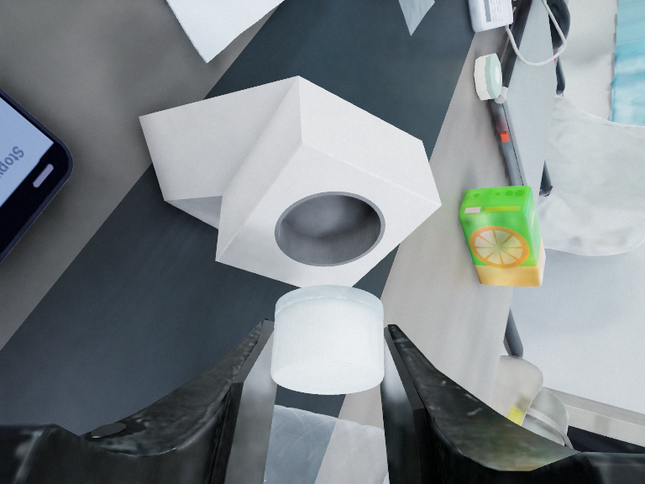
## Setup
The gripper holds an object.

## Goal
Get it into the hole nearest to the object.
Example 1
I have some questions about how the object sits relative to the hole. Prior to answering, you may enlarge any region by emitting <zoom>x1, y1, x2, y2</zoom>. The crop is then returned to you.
<zoom>190, 130, 510, 450</zoom>
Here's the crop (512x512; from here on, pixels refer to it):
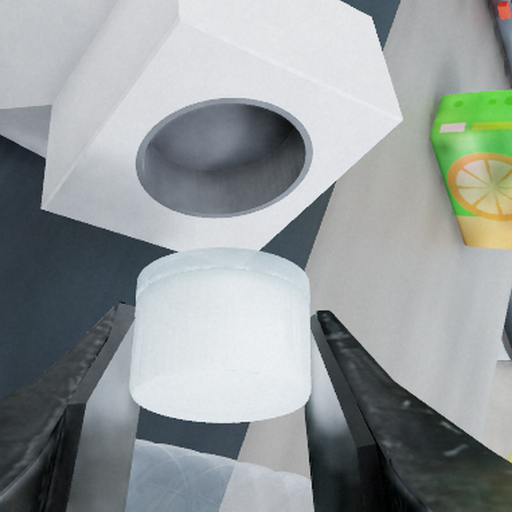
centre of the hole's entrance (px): (224, 163)
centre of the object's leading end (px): (222, 287)
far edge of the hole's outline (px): (228, 214)
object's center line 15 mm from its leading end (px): (221, 366)
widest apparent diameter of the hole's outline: 164 px
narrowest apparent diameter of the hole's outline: 109 px
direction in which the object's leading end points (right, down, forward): [0.03, -0.85, 0.53]
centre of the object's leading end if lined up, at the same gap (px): (233, 266)
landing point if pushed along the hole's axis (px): (214, 185)
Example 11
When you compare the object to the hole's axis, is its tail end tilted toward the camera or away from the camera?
away
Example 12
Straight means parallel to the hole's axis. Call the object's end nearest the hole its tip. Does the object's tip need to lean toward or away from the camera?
It needs to lean away from the camera.
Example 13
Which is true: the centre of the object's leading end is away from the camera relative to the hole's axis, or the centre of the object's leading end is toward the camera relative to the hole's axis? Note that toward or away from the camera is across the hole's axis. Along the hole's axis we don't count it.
away
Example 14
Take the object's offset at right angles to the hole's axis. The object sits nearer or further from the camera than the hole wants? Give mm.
Further, 6.5 mm.
